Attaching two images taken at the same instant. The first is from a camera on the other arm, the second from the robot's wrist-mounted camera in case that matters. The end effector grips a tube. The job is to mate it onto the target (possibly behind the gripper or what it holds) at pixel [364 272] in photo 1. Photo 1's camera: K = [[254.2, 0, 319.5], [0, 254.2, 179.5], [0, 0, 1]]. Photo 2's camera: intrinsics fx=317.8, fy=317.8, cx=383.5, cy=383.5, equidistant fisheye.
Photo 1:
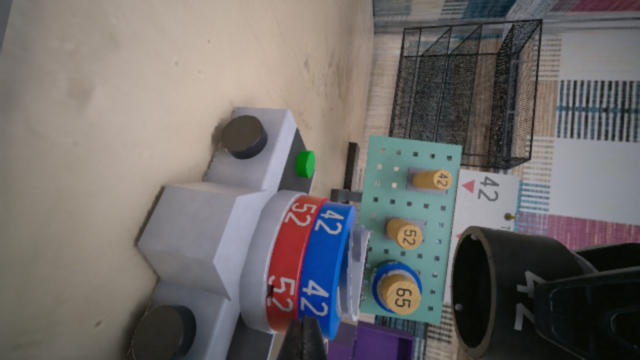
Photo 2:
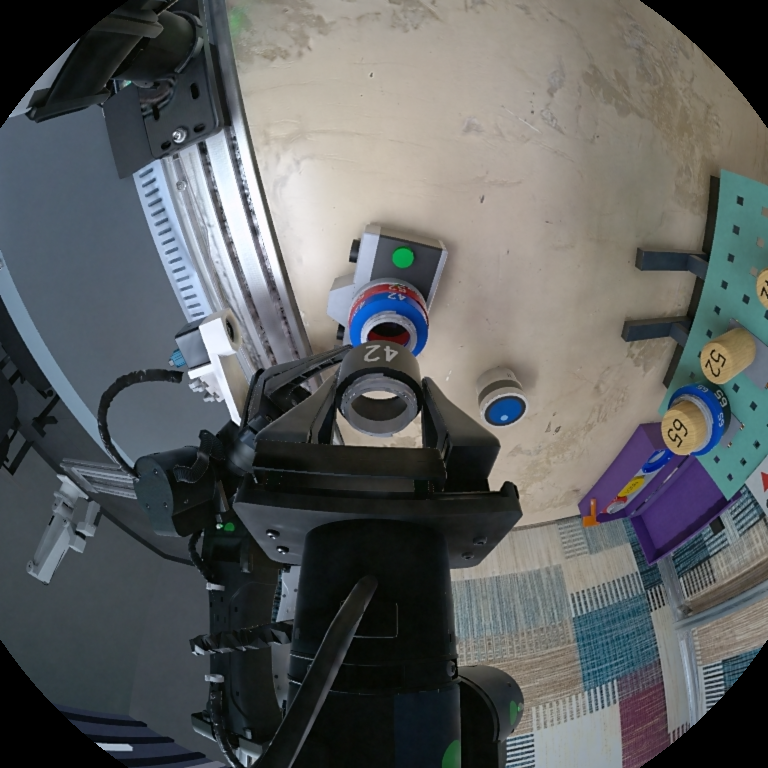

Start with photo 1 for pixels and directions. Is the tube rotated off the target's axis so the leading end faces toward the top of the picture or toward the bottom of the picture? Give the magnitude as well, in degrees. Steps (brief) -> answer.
Leading end at (467,286)
20 mm back along its center line: (523,297)
If it were straight, that would be at (524,298)
The difference has a component of 0.5 px toward the top of the picture
At about 2.75 px/mm, that's 0.5 / 2.75 = 0.2 mm
Its rear end leans asin(0.2 / 20) = 1° that way, so its leading end points toward the bottom of the picture
So: Down, 1°

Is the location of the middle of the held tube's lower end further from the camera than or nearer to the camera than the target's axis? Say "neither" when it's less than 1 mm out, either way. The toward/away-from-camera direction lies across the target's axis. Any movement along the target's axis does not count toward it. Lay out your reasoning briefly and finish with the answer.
Photo 1: leading end at (467,286), target at (364,272)
Photo 2: leading end at (380,373), target at (388,341)
Let g be the gap along the axis, d the offset away from photo 1's camera, and s the offset downward in photo 1
s ≈ -2.8 mm
In photo 1 it looks 41.7 mm out along the axis: 1.0 g + 0.03 d = 41.7
In photo 2 it looks -5.0 mm across the axis (right is positive): 1.0 d - 0.09 s = -5.0
Solving: g = 41.9 mm, d = -5.3 mm
So: Nearer

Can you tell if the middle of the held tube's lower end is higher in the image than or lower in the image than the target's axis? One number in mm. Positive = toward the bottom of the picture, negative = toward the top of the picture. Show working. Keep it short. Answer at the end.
Leading end at (467,286), target at (364,272)
Gap along the axis ≈ 41.9 mm
Pushed straight on, it lands at (364,265)
Its miss has a component of 6.4 px toward the top of the picture
Scale that way ≈ 2.29 px/mm
Offset = 6.4 / 2.29 = 2.8 mm
So: -2.8
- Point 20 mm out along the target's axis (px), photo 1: (409,281)
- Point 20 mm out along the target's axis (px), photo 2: (388,357)
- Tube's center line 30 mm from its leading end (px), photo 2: (379,407)
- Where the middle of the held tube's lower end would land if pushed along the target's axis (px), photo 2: (381,337)

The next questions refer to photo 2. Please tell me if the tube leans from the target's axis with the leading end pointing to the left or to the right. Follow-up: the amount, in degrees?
Left, 1°

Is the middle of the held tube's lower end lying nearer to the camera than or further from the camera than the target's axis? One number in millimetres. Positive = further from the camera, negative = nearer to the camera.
-3.2

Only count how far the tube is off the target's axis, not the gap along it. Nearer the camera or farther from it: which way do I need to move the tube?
Farther from it.
